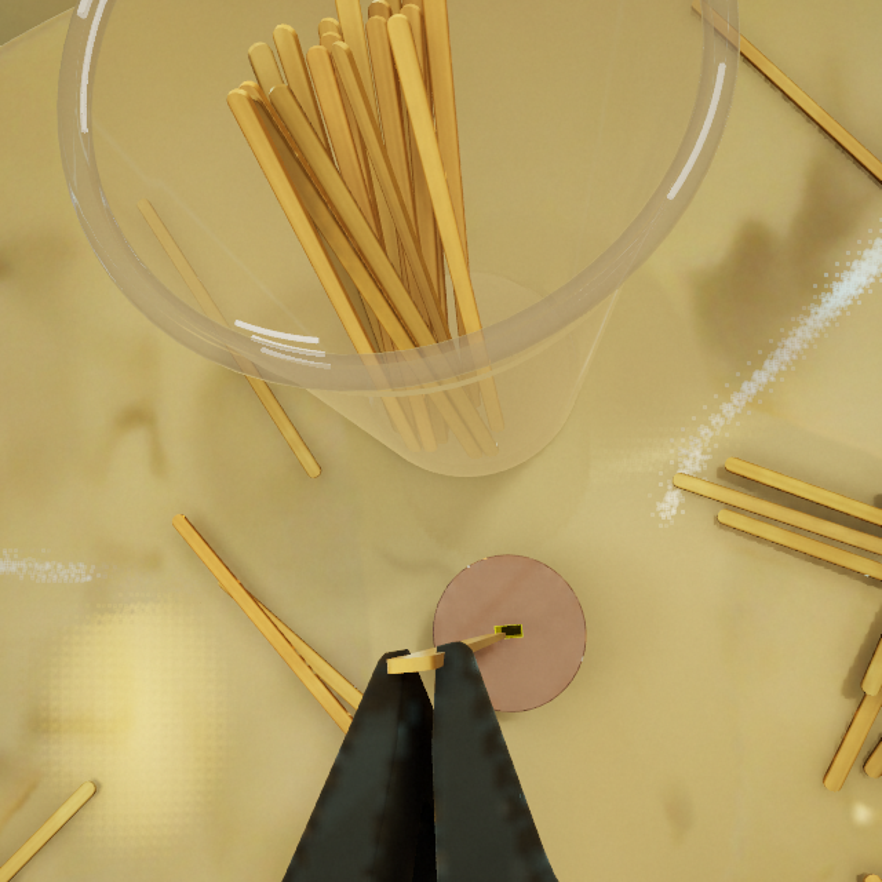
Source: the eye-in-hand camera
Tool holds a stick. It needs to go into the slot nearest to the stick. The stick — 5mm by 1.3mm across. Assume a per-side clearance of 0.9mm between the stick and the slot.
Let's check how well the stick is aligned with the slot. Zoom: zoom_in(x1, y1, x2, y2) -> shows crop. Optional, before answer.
zoom_in(430, 550, 570, 690)
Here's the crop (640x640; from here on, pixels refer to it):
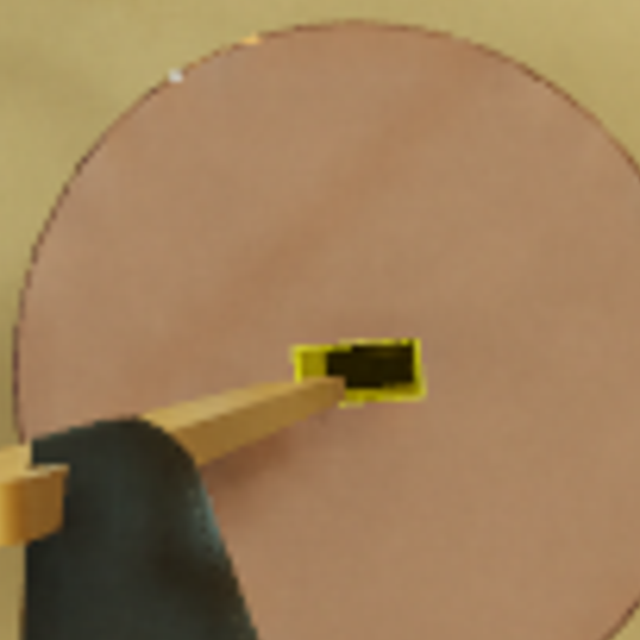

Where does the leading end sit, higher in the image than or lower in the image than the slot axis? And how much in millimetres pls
lower, 1.0 mm

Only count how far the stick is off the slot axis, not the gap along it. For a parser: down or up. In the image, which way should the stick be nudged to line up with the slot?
up

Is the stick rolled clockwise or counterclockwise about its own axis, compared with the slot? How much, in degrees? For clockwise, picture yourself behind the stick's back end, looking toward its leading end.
counterclockwise, 1°

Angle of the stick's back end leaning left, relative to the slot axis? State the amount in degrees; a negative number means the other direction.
+1

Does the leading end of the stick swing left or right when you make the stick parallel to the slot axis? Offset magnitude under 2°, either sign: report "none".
none

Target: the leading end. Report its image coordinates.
(303, 390)

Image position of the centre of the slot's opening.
(358, 372)

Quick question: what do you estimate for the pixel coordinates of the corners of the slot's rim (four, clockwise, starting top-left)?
(297, 350), (413, 340), (419, 395), (302, 404)

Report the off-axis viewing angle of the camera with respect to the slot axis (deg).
2°

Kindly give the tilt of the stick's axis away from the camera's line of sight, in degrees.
4°

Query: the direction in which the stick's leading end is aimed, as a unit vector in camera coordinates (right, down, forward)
[0.13, 0.22, 0.97]

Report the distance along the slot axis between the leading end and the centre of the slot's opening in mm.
Can't tell exactly when looking along the axis: about 0 to 4 mm. A look from the side would help.

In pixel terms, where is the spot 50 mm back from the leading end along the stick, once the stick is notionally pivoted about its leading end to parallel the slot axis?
(246, 415)

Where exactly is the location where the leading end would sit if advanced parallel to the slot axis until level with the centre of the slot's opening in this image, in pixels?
(305, 390)

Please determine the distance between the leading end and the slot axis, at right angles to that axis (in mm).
3.3 mm
